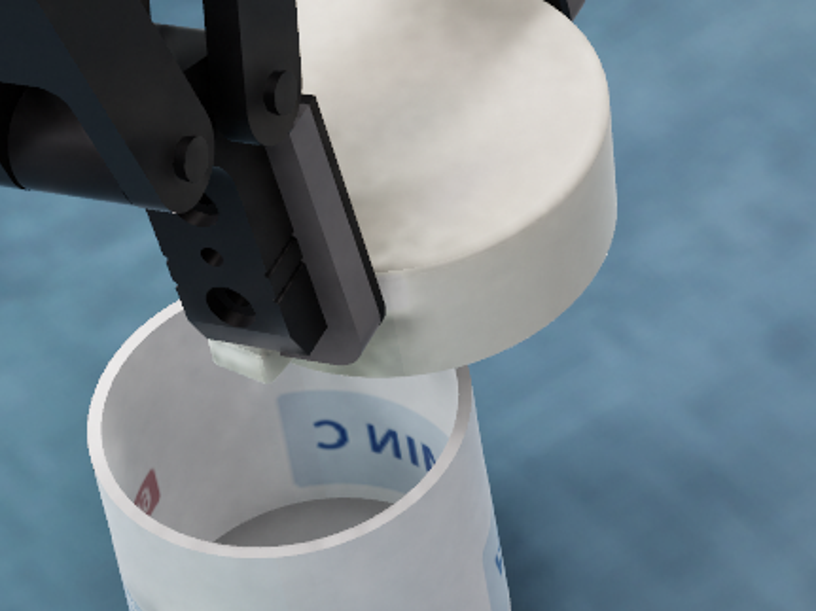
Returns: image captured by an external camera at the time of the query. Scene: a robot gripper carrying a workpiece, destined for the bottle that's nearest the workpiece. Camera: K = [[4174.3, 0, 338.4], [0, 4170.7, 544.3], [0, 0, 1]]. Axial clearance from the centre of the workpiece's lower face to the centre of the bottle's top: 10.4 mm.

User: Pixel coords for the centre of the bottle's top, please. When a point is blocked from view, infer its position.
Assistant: (278, 408)

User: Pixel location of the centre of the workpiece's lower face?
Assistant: (406, 225)

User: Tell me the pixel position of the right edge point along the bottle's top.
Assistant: (471, 371)

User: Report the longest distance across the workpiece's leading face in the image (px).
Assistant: 422

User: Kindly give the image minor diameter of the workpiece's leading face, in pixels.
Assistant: 292

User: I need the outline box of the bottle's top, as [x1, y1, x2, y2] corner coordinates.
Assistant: [86, 268, 471, 557]

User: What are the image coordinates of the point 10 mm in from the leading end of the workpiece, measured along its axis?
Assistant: (395, 168)

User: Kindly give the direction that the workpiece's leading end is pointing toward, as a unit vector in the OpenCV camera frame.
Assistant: [0.14, 0.66, 0.74]

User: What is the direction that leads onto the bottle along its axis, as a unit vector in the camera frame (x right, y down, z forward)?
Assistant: [0.13, 0.64, 0.76]

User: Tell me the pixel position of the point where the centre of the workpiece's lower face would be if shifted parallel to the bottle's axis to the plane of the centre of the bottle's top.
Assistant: (416, 282)

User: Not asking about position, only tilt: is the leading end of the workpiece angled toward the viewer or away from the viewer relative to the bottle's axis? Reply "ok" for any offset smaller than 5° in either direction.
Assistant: ok

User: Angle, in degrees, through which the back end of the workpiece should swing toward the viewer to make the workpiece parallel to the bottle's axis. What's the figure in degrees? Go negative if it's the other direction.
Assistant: 1

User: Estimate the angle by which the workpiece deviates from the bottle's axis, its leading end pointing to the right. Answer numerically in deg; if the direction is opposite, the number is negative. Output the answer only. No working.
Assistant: 1

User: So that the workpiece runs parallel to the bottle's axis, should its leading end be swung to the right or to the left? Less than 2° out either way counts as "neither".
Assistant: neither

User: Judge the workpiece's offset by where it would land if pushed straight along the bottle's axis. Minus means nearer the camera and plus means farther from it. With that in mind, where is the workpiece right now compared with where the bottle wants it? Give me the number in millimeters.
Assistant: +17.0 mm

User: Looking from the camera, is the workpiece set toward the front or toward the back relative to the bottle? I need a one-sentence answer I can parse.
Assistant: It is set toward the back.
